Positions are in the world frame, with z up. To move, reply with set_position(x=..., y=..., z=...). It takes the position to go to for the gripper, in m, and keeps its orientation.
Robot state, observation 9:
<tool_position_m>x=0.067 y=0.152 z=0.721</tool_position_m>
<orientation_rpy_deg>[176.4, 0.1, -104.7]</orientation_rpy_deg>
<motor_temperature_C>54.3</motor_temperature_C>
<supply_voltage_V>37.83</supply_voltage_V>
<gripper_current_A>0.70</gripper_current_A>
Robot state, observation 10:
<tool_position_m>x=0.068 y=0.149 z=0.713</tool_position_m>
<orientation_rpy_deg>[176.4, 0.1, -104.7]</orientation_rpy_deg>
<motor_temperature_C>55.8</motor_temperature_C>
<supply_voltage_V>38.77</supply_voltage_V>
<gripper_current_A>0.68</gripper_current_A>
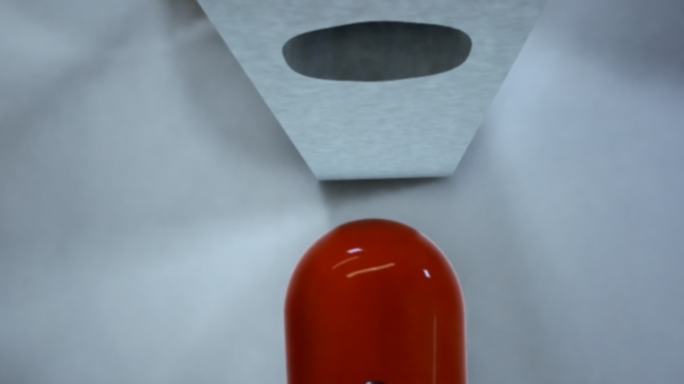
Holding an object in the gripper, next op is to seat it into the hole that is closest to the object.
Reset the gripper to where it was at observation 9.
set_position(x=0.067, y=0.152, z=0.721)
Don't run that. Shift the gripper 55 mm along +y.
set_position(x=0.068, y=0.204, z=0.713)
